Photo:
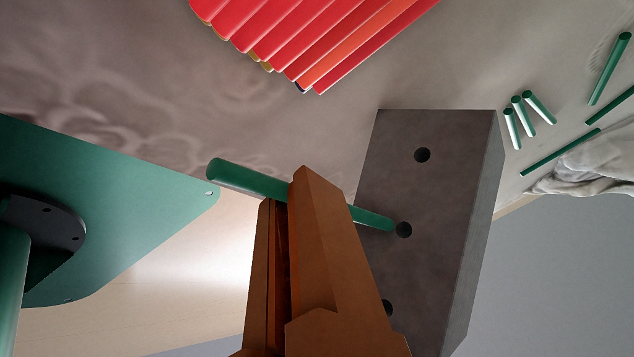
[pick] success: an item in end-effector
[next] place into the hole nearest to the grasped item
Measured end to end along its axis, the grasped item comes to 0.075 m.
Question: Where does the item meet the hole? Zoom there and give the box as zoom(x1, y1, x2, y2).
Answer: zoom(330, 170, 430, 270)
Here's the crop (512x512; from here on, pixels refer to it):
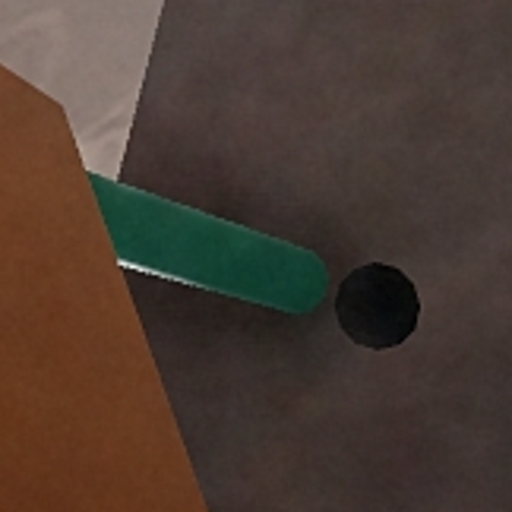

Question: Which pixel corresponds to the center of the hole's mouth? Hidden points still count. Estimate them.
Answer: (376, 306)

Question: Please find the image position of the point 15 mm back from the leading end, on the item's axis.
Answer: (197, 249)

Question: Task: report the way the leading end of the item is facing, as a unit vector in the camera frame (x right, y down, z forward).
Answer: [0.65, 0.27, 0.71]

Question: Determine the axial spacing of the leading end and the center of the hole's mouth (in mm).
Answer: 0.6

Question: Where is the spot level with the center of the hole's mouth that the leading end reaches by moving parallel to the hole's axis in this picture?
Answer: (302, 282)

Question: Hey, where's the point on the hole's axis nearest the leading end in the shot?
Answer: (374, 305)

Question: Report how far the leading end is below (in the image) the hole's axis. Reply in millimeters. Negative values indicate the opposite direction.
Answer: -0.4

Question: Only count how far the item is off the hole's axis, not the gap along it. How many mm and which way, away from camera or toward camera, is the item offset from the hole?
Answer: 5.9 mm away from the camera.

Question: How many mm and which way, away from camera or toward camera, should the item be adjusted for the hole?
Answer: 5.9 mm toward the camera.

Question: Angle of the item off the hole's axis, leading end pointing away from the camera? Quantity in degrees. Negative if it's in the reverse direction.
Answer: -5

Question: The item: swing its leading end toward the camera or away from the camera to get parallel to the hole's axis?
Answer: Away

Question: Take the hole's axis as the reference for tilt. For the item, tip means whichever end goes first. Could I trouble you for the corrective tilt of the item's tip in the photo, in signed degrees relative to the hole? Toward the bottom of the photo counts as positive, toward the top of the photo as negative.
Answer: -2°
